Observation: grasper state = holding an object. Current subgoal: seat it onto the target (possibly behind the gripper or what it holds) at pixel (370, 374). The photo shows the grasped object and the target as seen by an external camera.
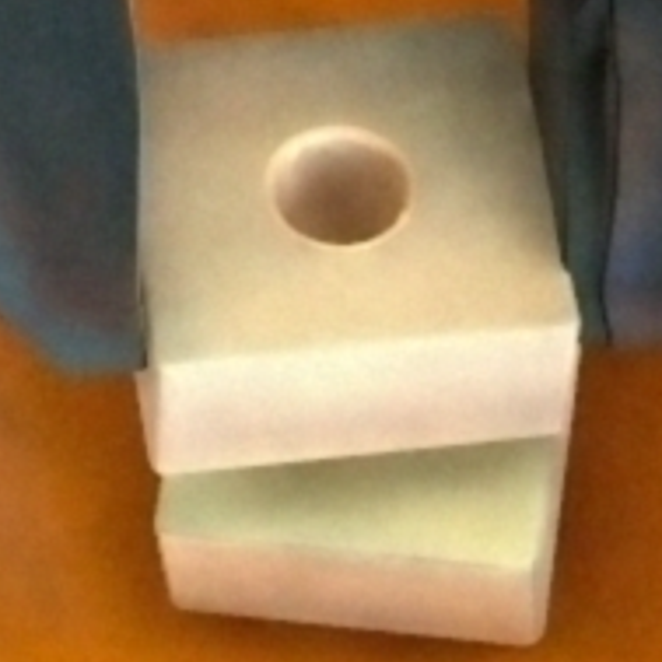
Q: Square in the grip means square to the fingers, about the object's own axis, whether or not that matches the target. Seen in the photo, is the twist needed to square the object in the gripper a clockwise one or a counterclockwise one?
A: It's a clockwise twist.

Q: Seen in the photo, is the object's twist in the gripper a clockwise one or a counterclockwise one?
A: It's a counterclockwise twist.

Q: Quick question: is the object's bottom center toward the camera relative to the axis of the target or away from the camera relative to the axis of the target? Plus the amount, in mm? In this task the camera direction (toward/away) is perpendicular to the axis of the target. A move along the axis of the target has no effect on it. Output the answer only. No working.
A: Away, 3.7 mm

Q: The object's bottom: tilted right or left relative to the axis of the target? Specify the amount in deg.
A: Left, 6.5 degrees

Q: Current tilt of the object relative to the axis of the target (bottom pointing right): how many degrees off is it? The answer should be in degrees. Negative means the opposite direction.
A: -6.5

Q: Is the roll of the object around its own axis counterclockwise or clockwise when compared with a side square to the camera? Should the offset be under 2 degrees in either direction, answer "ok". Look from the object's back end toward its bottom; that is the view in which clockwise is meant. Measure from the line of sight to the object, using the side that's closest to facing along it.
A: Counterclockwise

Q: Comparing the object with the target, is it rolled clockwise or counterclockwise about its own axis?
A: Counterclockwise

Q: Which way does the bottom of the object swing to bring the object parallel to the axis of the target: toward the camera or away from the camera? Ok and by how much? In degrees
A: Away, 8.5 degrees

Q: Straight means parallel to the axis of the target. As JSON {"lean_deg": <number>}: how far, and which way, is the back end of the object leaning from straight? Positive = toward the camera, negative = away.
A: {"lean_deg": -8.5}
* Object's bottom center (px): (329, 296)
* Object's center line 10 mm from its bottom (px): (336, 219)
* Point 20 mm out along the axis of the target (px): (358, 259)
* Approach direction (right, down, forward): [0.04, 0.42, 0.91]
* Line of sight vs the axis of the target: 25.0 degrees
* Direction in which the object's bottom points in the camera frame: [-0.06, 0.56, 0.83]
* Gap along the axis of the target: 6.6 mm
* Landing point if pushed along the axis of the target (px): (333, 333)
